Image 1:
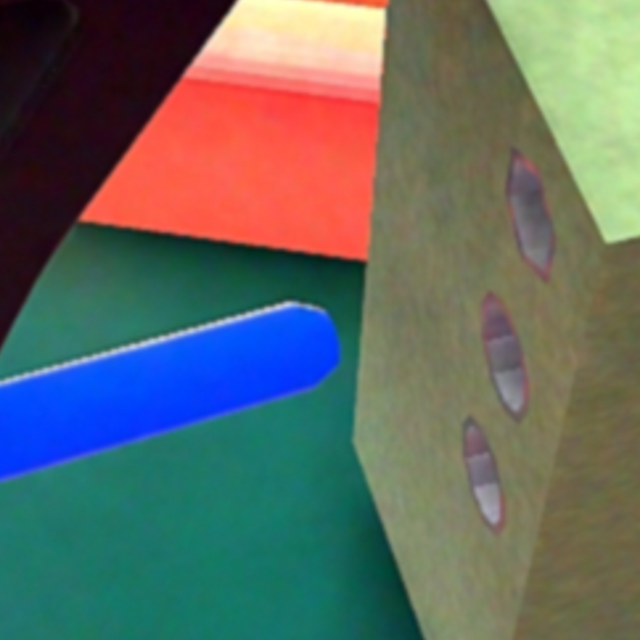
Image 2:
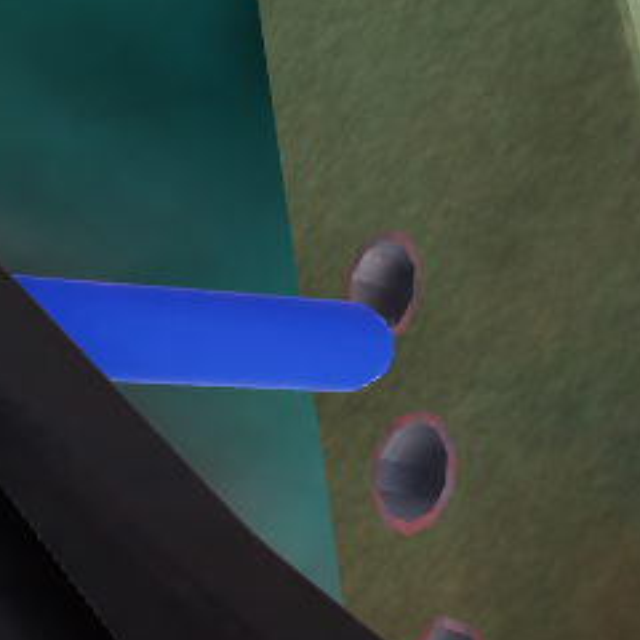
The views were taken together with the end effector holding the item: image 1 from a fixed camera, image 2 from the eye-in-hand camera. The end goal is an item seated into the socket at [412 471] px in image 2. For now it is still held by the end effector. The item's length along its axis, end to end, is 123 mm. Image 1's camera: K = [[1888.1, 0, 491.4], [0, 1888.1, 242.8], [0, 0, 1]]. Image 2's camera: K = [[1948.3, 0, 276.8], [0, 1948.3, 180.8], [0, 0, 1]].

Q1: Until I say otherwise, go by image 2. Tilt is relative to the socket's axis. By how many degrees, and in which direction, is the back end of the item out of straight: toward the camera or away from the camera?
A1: 3.4°, away from the camera

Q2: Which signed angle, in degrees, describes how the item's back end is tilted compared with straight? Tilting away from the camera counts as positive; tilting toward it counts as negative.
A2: +3.4°

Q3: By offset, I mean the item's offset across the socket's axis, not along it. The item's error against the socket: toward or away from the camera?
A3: Toward

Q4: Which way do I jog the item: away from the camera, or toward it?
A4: away

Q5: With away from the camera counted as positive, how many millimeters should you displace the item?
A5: 5.6 mm

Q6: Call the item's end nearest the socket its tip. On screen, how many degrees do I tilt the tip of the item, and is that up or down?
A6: 8.2°, down

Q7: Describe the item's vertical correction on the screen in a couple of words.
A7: Move it down
